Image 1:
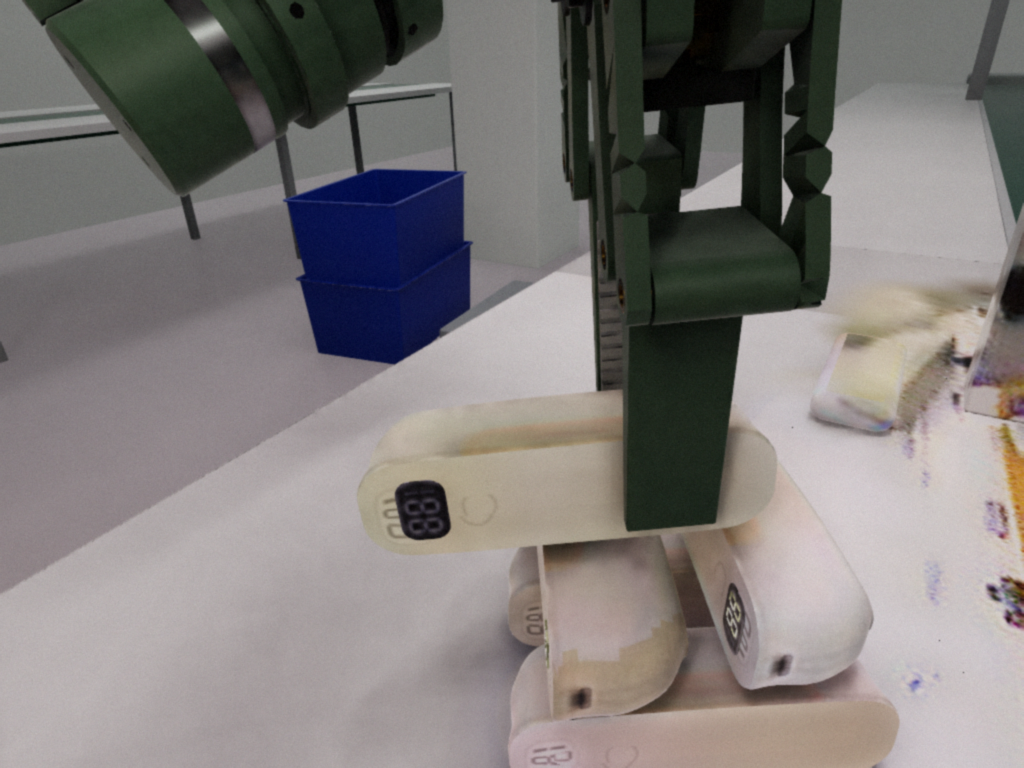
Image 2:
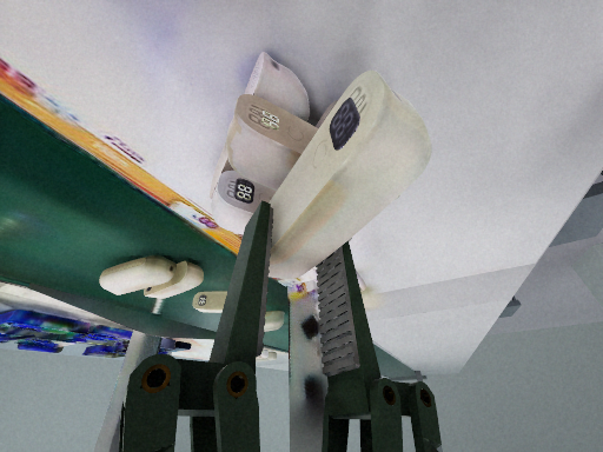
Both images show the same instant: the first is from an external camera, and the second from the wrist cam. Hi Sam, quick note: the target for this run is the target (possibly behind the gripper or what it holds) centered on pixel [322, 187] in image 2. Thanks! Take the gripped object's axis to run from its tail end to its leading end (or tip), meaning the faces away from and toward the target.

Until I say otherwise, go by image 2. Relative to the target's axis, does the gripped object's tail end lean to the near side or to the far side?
Near side

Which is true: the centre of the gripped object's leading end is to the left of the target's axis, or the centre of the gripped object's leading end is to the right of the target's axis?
Left

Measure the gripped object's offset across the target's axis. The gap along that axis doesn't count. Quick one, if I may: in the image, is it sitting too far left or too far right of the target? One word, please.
left

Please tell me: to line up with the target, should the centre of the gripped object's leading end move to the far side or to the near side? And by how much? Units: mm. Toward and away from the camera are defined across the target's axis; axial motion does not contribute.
13 mm to the far side

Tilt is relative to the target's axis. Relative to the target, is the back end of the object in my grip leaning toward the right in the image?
Yes

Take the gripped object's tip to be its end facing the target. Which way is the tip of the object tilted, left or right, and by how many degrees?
Left, 2 degrees
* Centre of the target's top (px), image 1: [583, 507]
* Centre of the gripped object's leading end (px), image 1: [564, 512]
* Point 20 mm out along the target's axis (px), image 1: [584, 454]
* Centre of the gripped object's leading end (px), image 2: [313, 182]
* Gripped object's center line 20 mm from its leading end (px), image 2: [317, 210]
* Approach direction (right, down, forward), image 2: [-0.04, -0.82, 0.58]
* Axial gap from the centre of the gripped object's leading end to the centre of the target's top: 7 mm
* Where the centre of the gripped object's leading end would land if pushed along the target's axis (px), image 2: [312, 172]
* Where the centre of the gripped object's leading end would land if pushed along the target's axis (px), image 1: [564, 531]

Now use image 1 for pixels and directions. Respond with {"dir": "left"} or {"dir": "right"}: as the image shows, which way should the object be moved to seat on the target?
{"dir": "right"}
